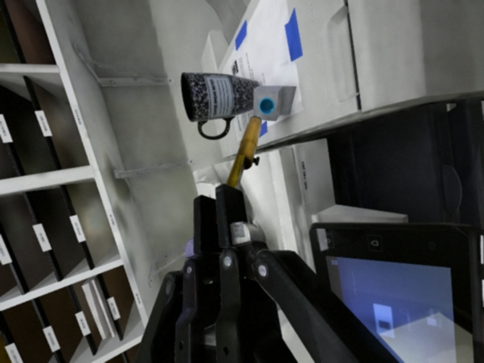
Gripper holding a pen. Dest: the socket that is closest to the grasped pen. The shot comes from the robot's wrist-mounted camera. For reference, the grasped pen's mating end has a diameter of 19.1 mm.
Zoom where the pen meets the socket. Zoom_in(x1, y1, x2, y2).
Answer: zoom_in(190, 70, 290, 170)
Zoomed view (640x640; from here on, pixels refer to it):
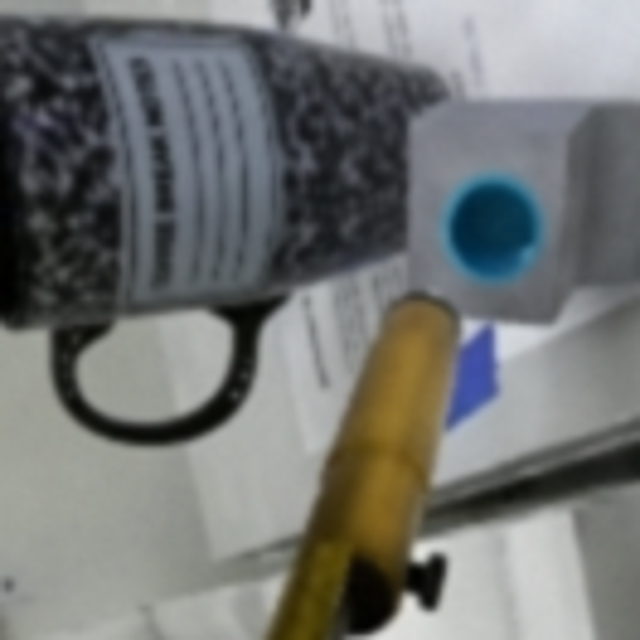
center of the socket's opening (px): (492, 230)
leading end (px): (430, 300)
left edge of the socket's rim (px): (450, 225)
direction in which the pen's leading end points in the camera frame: [0.18, -0.66, 0.73]
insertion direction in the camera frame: [0.35, -0.61, 0.71]
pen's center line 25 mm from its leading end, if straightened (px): (397, 337)
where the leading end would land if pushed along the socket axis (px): (460, 265)
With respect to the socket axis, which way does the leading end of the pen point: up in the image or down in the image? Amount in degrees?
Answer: 1° up
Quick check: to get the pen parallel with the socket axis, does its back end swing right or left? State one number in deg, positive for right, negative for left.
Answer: -11
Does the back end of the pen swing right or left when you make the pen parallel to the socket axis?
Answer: left
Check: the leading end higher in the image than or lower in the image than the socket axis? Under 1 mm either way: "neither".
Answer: lower
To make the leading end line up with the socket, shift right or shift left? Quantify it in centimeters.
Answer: 0.7 cm right
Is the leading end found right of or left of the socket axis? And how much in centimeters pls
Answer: 0.7 cm left
